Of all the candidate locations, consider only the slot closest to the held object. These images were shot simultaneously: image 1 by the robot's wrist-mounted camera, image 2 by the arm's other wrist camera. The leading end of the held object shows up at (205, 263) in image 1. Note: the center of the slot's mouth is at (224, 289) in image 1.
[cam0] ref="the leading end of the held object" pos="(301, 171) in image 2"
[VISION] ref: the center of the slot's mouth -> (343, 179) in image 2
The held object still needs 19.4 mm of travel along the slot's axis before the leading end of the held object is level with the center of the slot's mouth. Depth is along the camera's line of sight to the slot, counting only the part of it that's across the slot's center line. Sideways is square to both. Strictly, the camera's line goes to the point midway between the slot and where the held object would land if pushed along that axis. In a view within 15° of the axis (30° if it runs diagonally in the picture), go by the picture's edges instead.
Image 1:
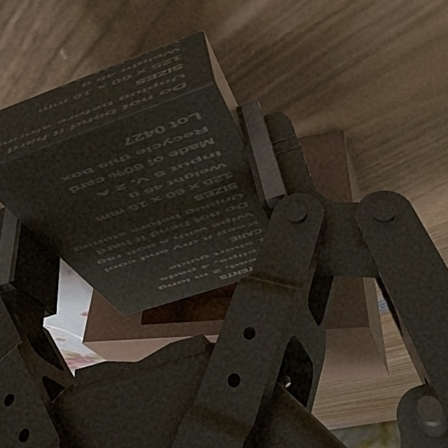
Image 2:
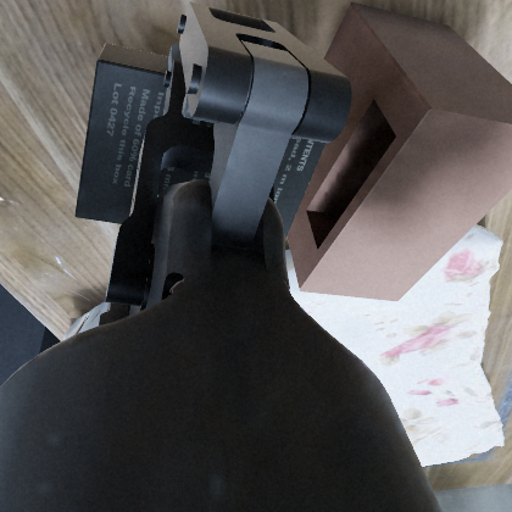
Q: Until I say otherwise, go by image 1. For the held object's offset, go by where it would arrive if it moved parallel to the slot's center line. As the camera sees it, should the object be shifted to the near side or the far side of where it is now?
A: the near side

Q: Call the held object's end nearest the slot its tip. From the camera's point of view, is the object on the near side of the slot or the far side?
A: The far side.

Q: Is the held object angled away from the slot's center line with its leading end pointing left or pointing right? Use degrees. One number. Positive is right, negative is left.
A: -1

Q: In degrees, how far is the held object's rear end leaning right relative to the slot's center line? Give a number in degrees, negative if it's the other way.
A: 1

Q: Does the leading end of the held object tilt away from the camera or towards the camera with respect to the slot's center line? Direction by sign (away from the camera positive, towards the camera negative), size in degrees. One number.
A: -1

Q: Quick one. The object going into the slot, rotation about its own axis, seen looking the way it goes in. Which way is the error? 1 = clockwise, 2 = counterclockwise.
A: 2

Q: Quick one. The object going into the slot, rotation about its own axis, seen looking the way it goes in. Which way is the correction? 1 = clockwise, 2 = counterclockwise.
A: 1
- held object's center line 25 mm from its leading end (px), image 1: (180, 229)
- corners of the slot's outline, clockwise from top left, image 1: (148, 269), (312, 252), (316, 313), (140, 325)
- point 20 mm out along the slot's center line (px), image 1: (207, 267)
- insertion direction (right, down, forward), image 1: [0.38, 0.63, 0.68]
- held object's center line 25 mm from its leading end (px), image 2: (247, 161)
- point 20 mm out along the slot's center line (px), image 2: (301, 172)
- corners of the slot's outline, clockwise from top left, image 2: (373, 98), (396, 136), (317, 249), (306, 210)
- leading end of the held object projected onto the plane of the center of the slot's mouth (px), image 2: (341, 178)
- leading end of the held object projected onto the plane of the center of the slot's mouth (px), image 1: (222, 285)

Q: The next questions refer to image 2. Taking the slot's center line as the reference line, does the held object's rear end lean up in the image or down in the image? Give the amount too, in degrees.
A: 1 degree up
